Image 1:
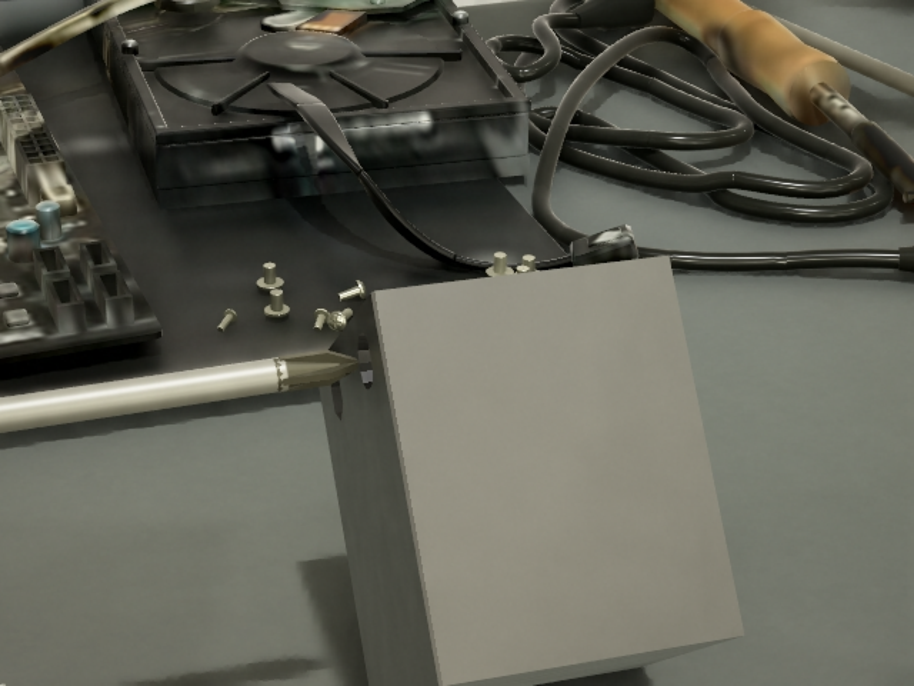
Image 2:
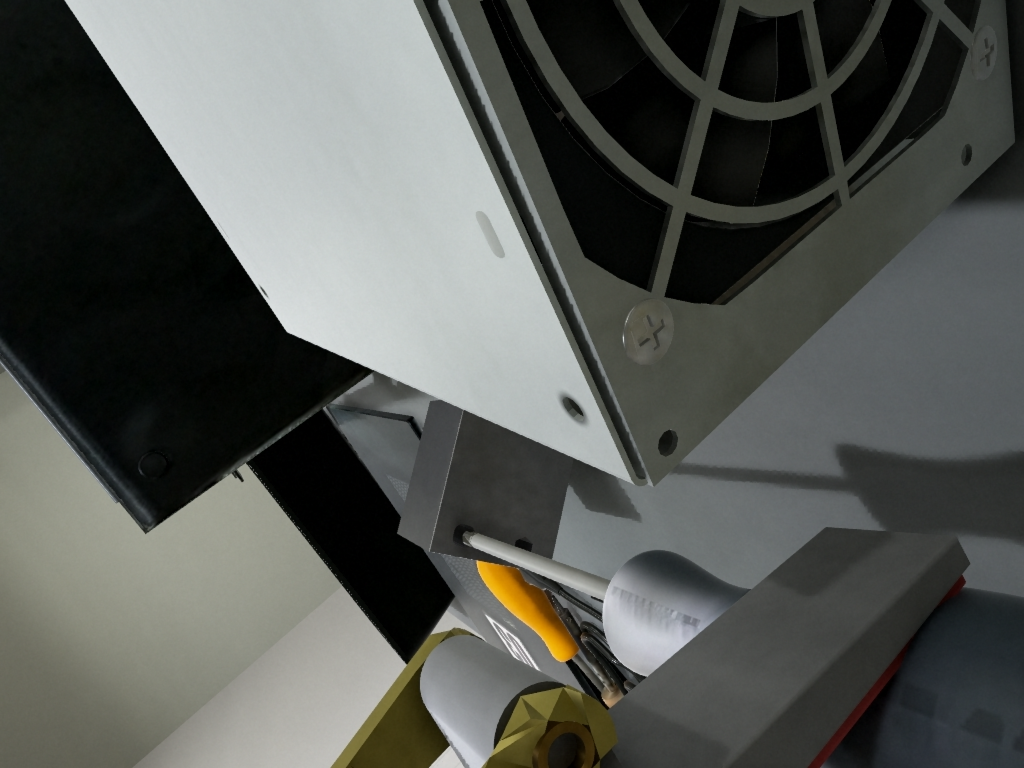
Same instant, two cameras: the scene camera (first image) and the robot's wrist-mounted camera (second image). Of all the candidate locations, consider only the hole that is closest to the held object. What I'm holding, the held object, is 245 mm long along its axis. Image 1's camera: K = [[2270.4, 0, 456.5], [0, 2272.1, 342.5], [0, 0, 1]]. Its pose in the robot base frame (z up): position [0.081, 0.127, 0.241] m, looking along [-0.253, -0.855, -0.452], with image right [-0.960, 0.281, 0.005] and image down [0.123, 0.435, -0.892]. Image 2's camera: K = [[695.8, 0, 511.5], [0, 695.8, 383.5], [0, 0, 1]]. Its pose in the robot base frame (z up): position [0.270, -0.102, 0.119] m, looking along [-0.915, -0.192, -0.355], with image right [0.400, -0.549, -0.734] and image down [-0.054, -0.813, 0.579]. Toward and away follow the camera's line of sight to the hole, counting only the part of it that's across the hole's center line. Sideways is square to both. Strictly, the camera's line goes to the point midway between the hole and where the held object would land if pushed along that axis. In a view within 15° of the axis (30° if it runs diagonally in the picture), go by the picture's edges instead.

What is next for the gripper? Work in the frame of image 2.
It's lined up and straight, so push it straight in.
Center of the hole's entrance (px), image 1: (365, 361)
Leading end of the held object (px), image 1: (357, 363)
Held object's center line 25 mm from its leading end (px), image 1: (207, 385)
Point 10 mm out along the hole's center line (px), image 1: (305, 369)
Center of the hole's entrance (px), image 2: (463, 535)
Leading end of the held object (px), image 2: (464, 535)
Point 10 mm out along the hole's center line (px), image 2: (472, 539)
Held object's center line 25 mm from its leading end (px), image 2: (488, 545)
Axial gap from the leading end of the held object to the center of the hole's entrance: 1.3 mm
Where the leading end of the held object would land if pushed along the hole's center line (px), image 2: (463, 535)
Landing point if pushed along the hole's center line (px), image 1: (365, 362)

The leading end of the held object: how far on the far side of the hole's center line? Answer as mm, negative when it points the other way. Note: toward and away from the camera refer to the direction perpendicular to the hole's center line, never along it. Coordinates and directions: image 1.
-0.2
